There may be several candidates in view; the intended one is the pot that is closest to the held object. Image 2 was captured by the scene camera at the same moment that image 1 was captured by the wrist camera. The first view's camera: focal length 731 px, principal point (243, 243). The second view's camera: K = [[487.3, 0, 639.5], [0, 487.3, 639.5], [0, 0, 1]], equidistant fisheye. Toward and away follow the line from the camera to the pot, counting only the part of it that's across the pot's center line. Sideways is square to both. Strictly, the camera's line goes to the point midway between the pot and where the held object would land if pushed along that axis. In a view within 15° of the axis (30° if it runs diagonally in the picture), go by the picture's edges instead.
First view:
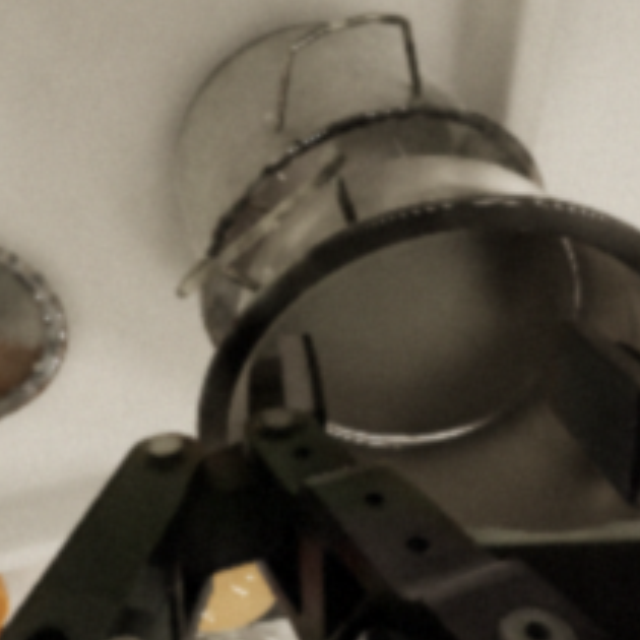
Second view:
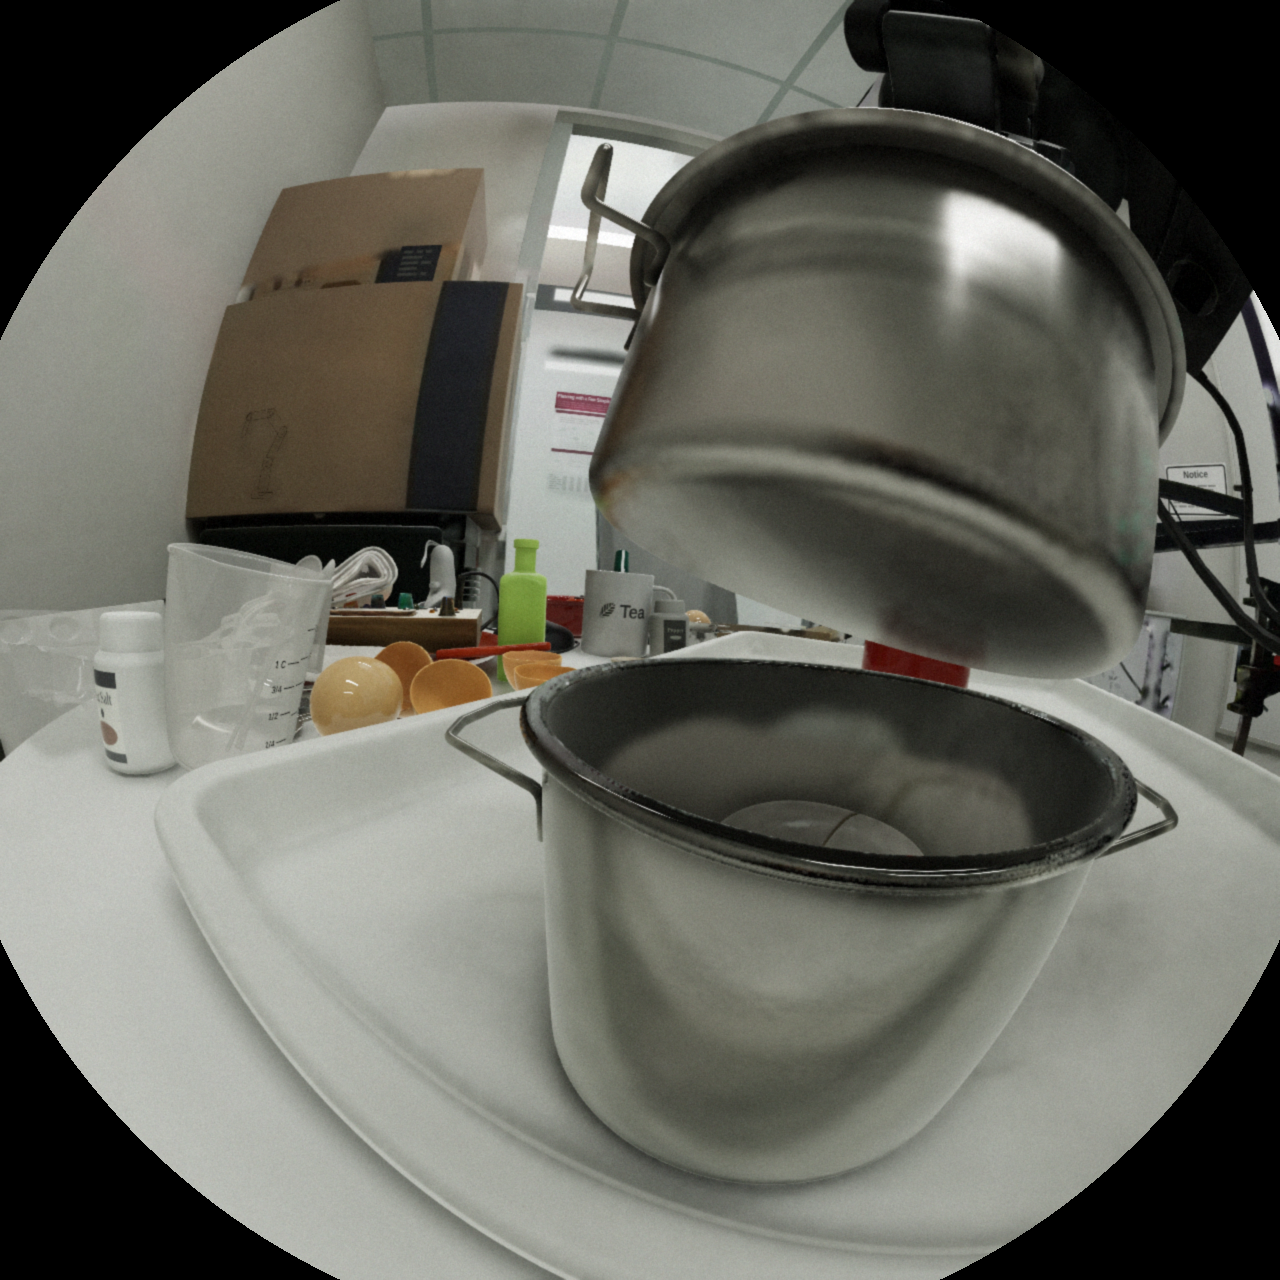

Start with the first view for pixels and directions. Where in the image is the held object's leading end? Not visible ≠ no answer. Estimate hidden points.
(411, 314)

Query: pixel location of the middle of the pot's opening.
(379, 274)

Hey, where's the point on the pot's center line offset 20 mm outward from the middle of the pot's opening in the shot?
(409, 324)

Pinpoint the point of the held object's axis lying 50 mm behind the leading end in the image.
(465, 459)

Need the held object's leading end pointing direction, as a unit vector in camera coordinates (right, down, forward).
[0.00, -0.45, 0.89]

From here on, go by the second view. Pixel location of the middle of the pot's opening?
(837, 708)

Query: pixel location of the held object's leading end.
(851, 602)

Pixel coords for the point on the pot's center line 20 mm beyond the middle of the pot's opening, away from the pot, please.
(851, 582)

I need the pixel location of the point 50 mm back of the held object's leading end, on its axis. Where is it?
(905, 346)

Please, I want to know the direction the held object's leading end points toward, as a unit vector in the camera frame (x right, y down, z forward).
[-0.32, 0.95, 0.02]

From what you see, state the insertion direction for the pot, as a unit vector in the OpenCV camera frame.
[-0.07, 0.99, 0.12]

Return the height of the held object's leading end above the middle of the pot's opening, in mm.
17.0 mm

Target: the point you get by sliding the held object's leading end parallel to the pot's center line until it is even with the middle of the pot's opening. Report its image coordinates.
(838, 711)

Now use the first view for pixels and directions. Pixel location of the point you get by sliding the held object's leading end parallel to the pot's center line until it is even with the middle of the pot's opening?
(385, 272)

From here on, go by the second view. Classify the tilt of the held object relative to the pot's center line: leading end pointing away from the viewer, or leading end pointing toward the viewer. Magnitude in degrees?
Toward, 12 deg

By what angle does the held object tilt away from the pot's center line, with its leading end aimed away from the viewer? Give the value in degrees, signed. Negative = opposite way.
-12

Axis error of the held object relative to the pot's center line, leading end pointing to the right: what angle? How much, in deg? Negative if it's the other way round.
-11

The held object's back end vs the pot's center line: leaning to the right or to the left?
Right
